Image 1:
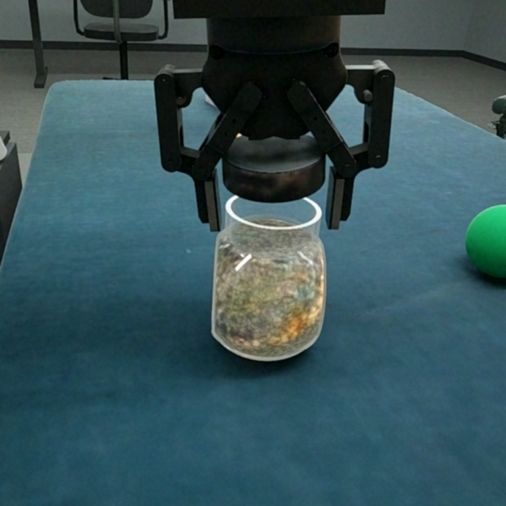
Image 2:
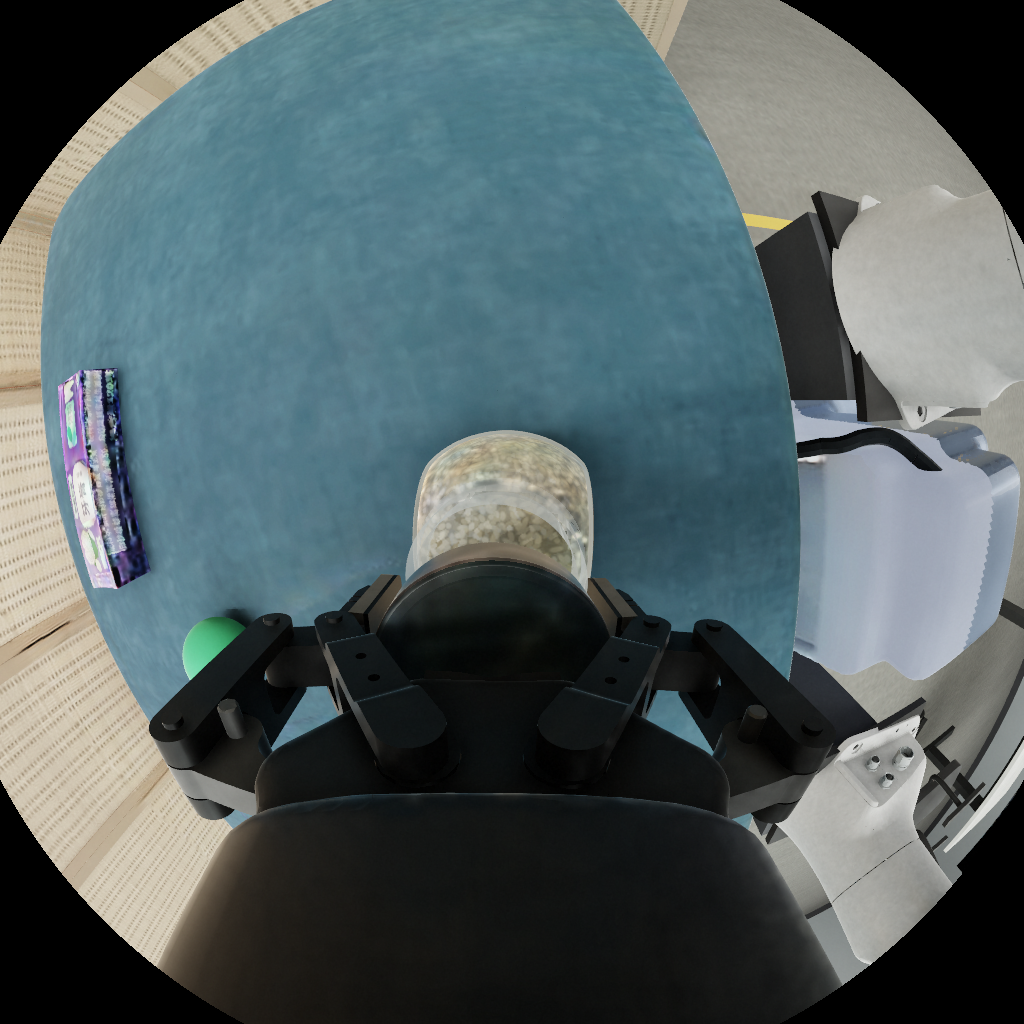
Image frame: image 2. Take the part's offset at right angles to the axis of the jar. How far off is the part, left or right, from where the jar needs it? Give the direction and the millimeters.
3 mm right
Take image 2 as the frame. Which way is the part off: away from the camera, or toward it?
away
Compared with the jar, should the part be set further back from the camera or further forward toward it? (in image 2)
Further forward
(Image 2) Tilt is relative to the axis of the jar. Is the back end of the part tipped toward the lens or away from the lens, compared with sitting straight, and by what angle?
Toward the lens, 7°
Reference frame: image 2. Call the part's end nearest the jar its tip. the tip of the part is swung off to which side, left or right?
left
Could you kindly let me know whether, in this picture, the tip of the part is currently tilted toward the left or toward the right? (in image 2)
The tip is tilted toward the left.
